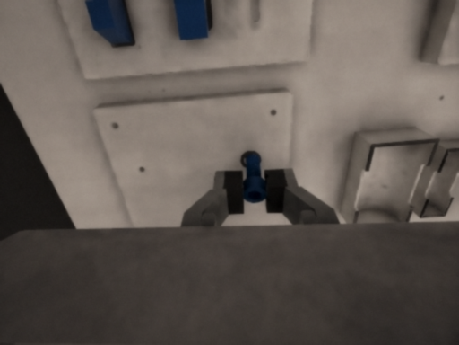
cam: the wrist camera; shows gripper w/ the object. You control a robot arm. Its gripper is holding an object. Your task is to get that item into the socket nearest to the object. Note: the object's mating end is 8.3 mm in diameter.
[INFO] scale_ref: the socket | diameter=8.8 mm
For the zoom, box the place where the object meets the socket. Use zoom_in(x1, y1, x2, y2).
zoom_in(210, 110, 310, 210)
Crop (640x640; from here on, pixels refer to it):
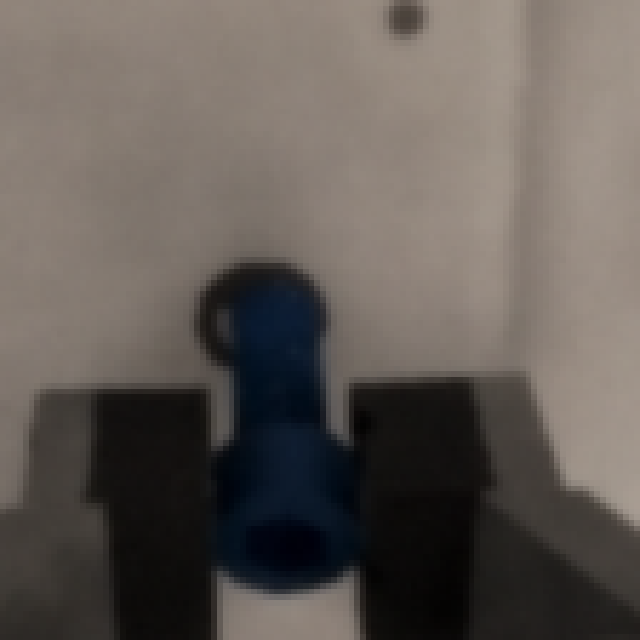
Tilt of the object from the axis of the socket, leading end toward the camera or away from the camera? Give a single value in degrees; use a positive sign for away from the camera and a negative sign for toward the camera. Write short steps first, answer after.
Leading end at (273, 311)
20 mm back along its center line: (280, 467)
If it were straight, that would be at (300, 420)
The difference has a component of 46.2 px away from the camera
At about 10.08 px/mm, that's 46.2 / 10.08 = 4.6 mm
Its tail end leans asin(4.6 / 20) = 13° that way, so its leading end points toward the camera
Answer: -13
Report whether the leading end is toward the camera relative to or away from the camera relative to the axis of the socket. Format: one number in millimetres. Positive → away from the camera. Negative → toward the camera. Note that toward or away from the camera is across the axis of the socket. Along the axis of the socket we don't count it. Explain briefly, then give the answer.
Leading end at (273, 311), socket at (261, 320)
Gap along the axis ≈ 5.5 mm
Pushed straight in, it lands at (266, 285)
Its miss has a component of 31.8 px toward the camera
Scale that way ≈ 9.12 px/mm
Offset = 31.8 / 9.12 = 3.5 mm
Answer: -3.5
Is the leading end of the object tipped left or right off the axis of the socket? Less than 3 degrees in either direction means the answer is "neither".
Right
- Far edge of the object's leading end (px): (282, 343)
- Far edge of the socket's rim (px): (270, 358)
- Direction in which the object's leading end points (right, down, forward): [0.03, -0.70, 0.71]
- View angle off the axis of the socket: 28 degrees
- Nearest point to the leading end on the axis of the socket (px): (267, 346)
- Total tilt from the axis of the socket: 15 degrees
